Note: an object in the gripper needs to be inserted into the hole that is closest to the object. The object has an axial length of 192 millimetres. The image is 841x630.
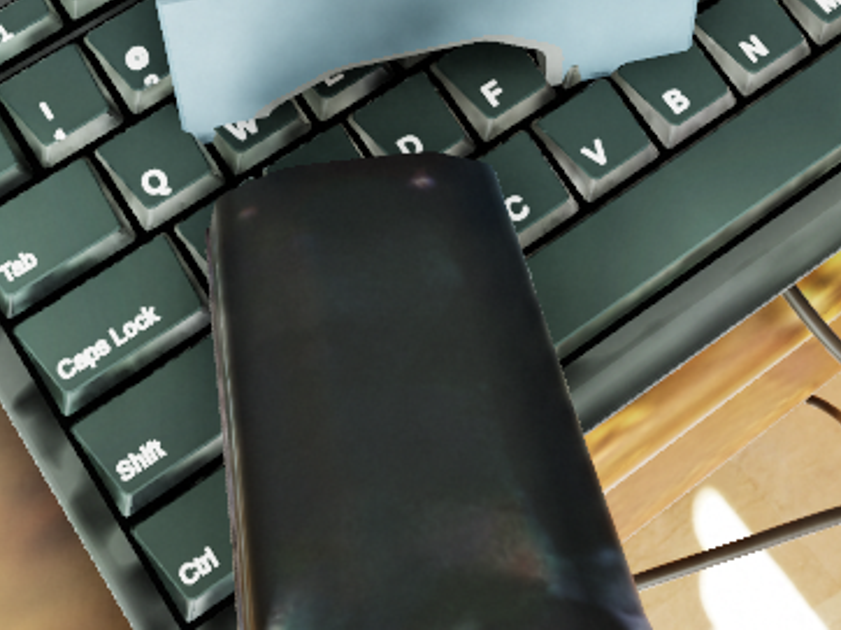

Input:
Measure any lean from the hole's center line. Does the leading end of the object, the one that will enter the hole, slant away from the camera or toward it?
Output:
away
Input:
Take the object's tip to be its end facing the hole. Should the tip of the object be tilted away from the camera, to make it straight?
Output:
No
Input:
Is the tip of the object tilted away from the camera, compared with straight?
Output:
Yes
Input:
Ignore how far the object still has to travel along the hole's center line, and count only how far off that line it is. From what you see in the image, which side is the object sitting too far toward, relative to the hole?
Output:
The left
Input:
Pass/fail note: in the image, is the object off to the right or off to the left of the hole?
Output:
Off to the left
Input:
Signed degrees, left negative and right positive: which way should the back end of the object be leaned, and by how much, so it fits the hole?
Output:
+5°
